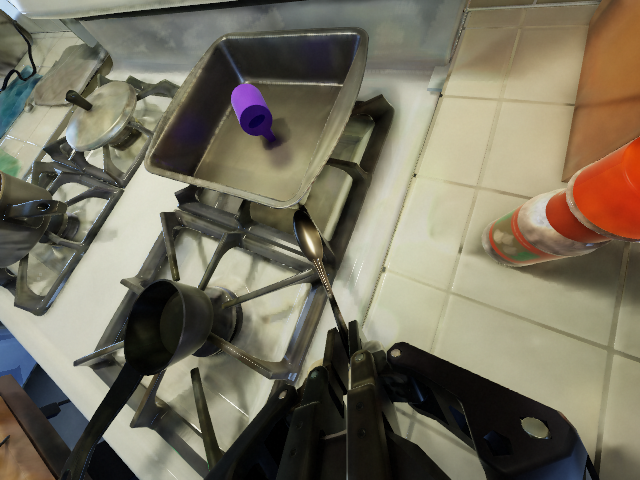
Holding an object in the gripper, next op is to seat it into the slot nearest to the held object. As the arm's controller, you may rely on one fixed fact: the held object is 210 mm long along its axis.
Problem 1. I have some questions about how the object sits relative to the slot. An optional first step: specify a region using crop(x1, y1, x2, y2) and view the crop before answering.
crop(180, 90, 400, 310)
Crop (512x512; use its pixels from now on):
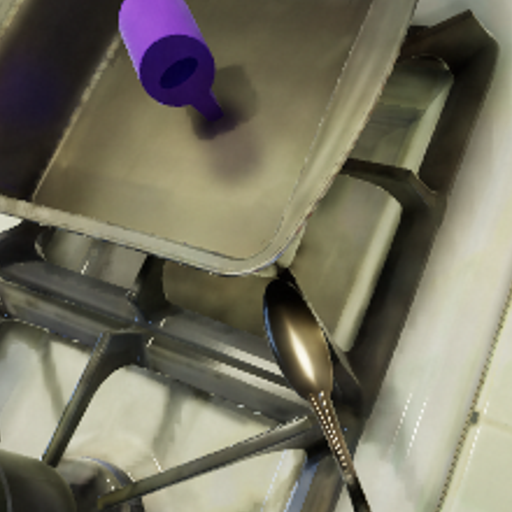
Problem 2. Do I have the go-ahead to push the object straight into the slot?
Not yet. Tilt the object's tail end 2° right and 4° away from the camera, pivoting on its leading end. Move the object 10.9 mm toward the camera. Then push it straight in.
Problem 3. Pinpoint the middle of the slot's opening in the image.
[178, 73]
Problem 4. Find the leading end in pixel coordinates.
[272, 280]
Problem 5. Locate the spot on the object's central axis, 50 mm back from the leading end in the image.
[313, 382]
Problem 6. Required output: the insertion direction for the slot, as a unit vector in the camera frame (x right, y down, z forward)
[-0.40, -0.85, 0.34]
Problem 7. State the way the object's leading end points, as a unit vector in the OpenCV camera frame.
[-0.36, -0.84, 0.40]
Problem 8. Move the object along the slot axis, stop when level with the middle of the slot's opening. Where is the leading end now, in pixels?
[186, 92]
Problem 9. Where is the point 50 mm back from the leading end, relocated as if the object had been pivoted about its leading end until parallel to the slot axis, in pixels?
[319, 383]
